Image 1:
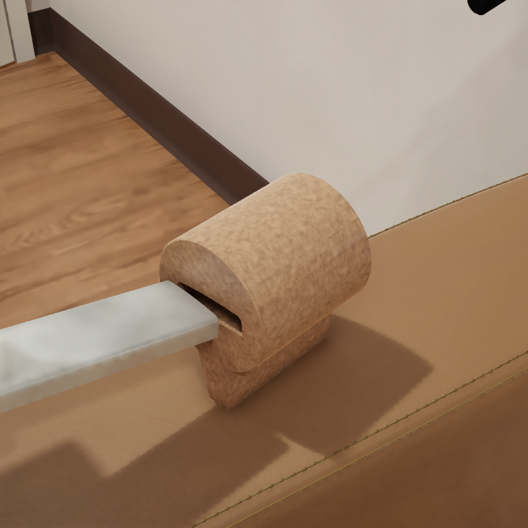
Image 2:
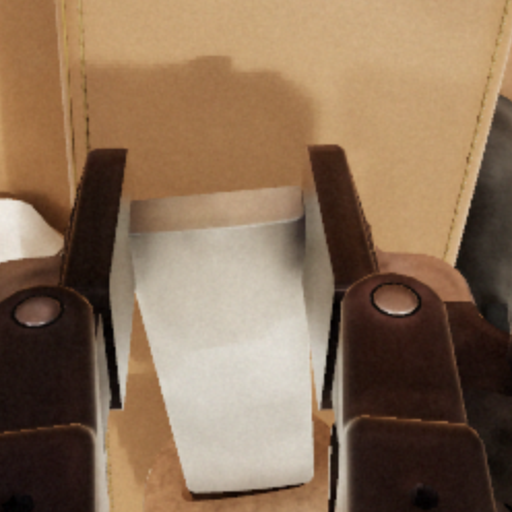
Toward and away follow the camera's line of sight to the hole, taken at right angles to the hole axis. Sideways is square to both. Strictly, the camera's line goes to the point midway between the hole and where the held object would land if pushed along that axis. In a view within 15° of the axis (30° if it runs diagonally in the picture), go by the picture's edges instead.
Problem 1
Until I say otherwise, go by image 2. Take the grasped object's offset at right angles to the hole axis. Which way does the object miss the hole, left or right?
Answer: right
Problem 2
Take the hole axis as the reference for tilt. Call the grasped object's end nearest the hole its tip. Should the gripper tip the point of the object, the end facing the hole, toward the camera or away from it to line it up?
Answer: Toward the camera
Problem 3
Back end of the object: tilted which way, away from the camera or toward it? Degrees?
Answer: Toward the camera, 13°
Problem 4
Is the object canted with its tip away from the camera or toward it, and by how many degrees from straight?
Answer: Tip away from the camera, 13°
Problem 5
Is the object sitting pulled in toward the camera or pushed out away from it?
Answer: Pulled in toward the camera, 3 mm.
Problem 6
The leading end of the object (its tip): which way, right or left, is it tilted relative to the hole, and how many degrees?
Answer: Left, 4°
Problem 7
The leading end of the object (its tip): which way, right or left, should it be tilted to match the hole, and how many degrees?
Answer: Right, 4°
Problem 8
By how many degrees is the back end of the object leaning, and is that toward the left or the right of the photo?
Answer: 4°, toward the right.
